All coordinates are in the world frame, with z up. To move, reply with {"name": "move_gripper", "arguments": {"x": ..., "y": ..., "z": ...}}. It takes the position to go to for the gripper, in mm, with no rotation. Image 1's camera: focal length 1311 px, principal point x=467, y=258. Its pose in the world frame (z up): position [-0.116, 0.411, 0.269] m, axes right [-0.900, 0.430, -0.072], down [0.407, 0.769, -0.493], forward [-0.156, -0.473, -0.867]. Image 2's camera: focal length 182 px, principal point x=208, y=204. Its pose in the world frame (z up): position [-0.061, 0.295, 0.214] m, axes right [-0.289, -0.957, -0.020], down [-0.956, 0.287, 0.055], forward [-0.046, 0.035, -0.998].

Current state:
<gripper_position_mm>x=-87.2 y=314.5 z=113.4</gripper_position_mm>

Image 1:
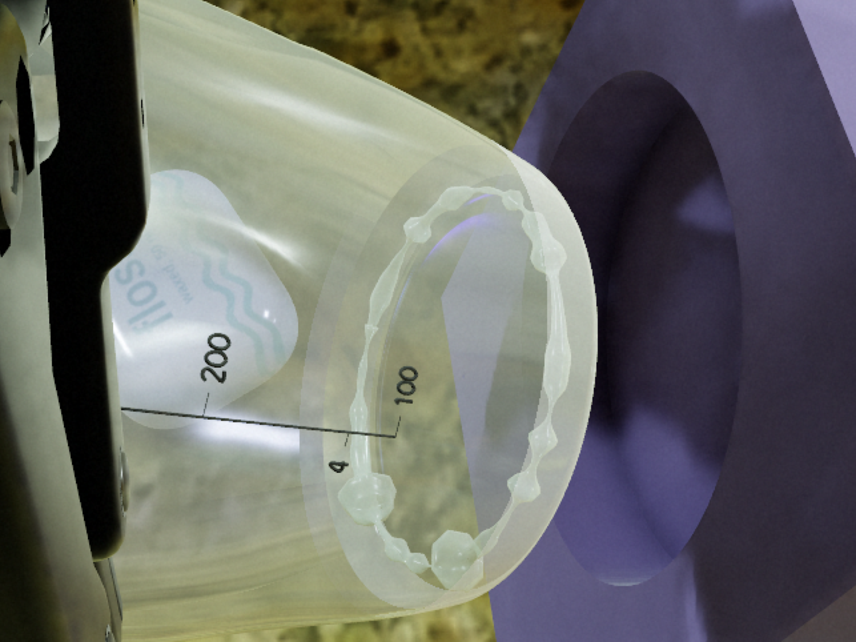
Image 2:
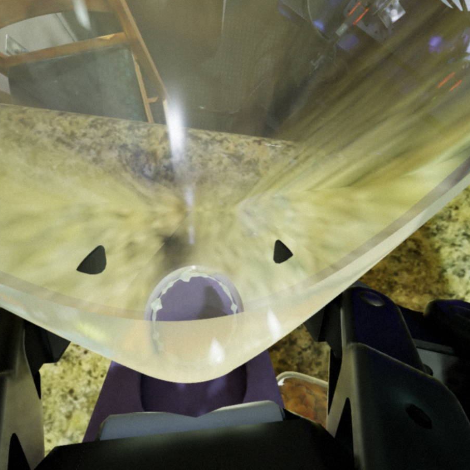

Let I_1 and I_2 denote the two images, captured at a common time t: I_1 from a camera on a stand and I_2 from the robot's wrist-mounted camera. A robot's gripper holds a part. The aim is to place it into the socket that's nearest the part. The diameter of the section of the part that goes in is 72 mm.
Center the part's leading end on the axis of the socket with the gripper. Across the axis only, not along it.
{"name": "move_gripper", "arguments": {"x": -93.2, "y": 315.5, "z": 128.7}}
